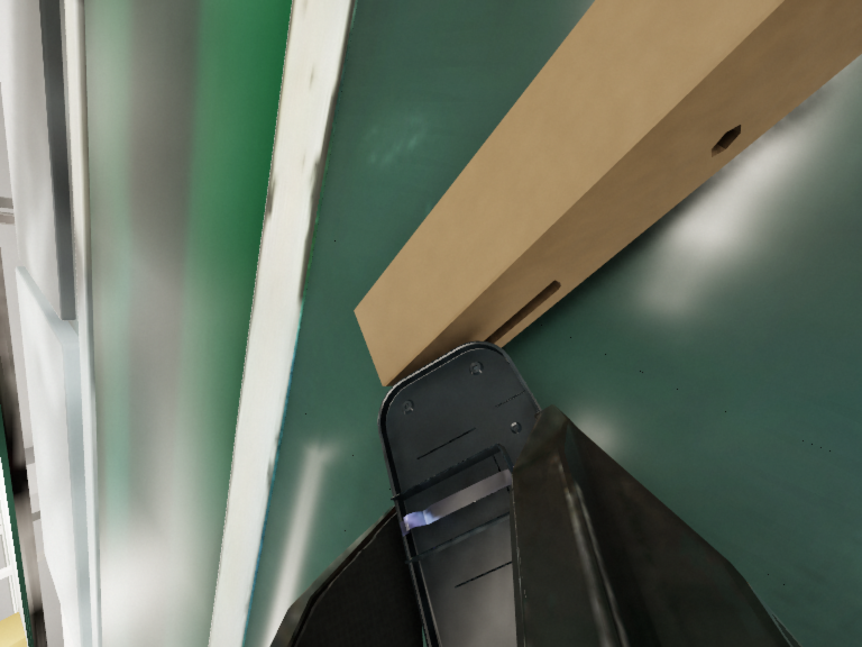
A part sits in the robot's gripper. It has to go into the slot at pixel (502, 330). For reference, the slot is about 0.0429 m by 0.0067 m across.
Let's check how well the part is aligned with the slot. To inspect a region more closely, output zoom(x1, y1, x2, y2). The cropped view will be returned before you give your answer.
zoom(200, 190, 630, 620)
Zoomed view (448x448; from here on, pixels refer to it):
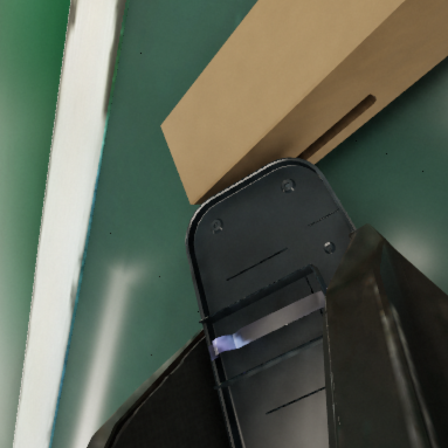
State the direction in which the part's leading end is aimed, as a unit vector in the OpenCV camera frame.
[-0.31, -0.71, 0.63]
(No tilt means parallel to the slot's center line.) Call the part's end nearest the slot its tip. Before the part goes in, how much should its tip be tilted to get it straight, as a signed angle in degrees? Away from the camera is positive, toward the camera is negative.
-10°
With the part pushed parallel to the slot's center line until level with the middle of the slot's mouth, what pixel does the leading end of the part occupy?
(239, 177)
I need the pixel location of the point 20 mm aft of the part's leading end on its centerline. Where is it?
(268, 250)
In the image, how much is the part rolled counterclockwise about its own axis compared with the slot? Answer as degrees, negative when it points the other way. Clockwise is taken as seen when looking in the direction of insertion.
-24
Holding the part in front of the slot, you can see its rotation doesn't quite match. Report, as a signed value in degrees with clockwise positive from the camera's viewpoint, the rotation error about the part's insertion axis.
+24 degrees
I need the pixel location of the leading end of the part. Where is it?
(241, 183)
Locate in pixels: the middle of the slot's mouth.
(315, 146)
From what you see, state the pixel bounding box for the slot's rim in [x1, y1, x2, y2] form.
[264, 93, 375, 187]
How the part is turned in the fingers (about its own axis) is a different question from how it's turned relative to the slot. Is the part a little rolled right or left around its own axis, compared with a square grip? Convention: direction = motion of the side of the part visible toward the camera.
right
